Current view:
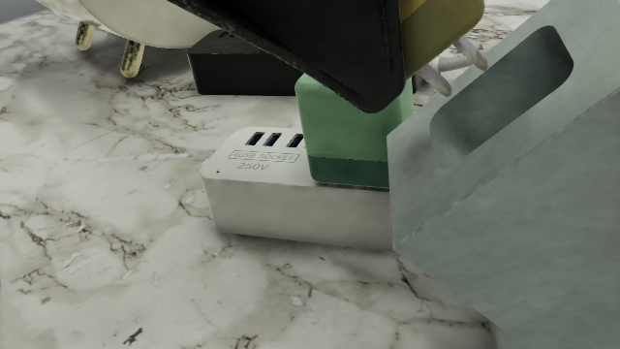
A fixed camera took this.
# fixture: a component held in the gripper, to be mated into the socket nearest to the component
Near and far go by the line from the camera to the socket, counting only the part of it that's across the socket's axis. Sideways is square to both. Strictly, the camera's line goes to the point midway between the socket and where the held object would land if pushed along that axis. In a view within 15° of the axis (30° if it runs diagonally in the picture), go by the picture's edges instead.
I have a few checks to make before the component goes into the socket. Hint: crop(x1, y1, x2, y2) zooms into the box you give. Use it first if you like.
crop(330, 0, 620, 290)
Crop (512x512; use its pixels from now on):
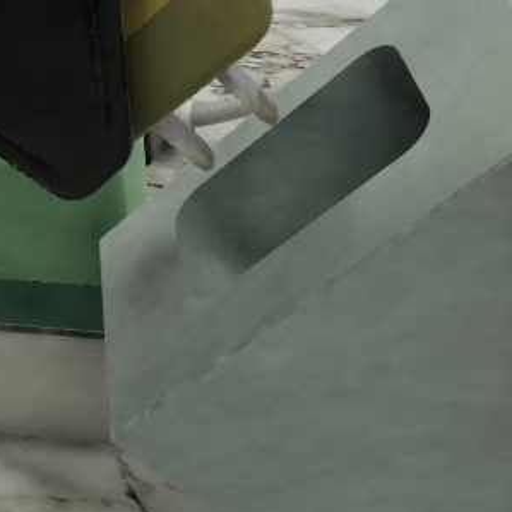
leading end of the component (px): (242, 140)
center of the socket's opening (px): (288, 172)
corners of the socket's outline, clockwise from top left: (172, 208), (388, 33), (440, 126), (188, 313)
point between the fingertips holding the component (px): (135, 80)
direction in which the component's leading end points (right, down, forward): [0.76, 0.56, 0.34]
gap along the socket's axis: 0.83 cm
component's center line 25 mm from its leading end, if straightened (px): (131, 38)
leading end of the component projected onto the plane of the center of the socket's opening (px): (277, 172)
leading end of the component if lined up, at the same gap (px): (254, 140)
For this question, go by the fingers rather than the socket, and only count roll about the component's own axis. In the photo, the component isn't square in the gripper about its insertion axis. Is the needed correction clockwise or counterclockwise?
Counterclockwise
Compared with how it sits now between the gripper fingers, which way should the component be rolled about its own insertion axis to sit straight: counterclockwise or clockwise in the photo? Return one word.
counterclockwise
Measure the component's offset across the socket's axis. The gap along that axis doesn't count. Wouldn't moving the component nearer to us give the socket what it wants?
Yes
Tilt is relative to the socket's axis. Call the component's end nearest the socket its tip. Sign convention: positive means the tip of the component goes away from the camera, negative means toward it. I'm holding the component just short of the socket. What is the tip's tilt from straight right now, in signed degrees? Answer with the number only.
-2
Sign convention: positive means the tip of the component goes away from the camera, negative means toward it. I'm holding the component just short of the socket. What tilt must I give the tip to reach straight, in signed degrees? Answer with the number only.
2
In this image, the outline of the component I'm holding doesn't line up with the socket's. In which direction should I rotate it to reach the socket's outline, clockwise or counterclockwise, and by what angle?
Counterclockwise, 8°.
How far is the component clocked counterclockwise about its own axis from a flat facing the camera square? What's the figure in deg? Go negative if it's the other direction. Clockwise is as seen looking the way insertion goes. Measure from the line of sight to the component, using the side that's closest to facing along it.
-24
